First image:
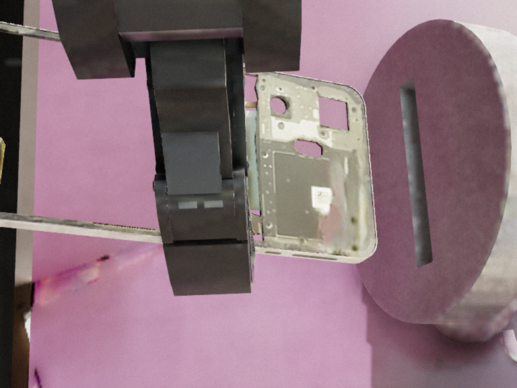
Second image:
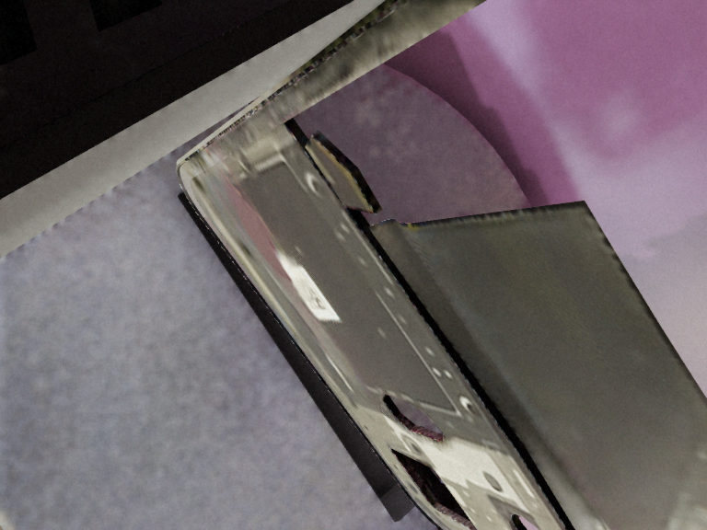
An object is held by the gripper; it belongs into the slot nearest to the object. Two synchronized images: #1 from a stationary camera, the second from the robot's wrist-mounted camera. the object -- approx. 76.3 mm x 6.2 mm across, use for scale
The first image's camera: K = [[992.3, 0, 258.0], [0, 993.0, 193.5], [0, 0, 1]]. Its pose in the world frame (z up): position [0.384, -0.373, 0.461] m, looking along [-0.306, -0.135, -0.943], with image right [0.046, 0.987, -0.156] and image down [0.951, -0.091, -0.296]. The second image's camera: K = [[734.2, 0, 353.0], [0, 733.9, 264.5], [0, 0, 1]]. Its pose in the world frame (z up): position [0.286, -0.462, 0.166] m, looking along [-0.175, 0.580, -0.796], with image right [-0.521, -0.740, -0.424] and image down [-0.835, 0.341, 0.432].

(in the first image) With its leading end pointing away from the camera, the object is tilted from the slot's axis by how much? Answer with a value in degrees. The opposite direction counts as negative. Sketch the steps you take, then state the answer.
If it were straight, the object would be seen about 61° from end-on
It's seen about 62° from end-on
Its back end leans 62 - 61 = 1° farther from the camera, so its leading end points closer to the camera
So: -1
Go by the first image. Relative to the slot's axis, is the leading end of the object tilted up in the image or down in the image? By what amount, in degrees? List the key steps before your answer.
Leading end at (368, 173)
50 mm back along its center line: (254, 157)
If it were straight, that would be at (254, 162)
The difference has a component of 4.9 px up in the image
At about 2.59 px/mm, that's 4.9 / 2.59 = 1.9 mm
Its back end leans asin(1.9 / 50) = 2° that way, so its leading end points down in the image
So: Down, 2 deg
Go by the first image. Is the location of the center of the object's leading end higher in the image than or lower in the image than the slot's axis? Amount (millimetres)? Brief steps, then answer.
Leading end at (368, 173), slot at (415, 170)
Gap along the axis ≈ 27.3 mm
Pushed straight in, it lands at (425, 179)
Its miss has a component of 7.9 px down in the image
Scale that way ≈ 2.38 px/mm
Offset = 7.9 / 2.38 = 3.3 mm
So: Lower, 3.3 mm
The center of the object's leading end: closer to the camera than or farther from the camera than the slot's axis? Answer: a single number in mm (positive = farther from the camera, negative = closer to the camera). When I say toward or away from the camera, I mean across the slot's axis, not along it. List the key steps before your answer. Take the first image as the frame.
The first image: leading end at (368, 173), slot at (415, 170)
The second image: leading end at (320, 350), slot at (314, 349)
Let g be the gap along the axis, d the offset away from the first image's camera, and s the offset downward in the first image
s ≈ 3.3 mm
In the first image it looks 18.7 mm out along the axis: 0.85 g + 0.52 d = 18.7
In the second image it looks 1.1 mm out along the axis: 0.35 g + 0.87 d - 0.34 s = 1.1
Solving: g = 27.1 mm, d = -8.4 mm
So: -8.4
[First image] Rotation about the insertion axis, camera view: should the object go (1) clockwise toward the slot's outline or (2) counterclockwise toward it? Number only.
1
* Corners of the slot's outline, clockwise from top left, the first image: (399, 87), (413, 76), (432, 261), (417, 268)
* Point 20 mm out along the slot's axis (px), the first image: (374, 166)
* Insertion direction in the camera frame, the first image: [0.92, 0.08, 0.39]
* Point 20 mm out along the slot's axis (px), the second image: (353, 354)
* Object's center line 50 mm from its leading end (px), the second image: (501, 390)
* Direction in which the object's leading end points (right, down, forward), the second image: [-0.42, 0.02, 0.91]
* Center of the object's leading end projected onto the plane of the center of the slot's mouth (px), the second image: (271, 344)
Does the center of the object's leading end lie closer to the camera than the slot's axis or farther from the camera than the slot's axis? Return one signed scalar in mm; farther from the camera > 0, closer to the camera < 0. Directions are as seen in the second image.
-9.2
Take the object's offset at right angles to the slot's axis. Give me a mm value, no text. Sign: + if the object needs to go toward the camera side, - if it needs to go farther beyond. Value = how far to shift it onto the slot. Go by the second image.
-9.2
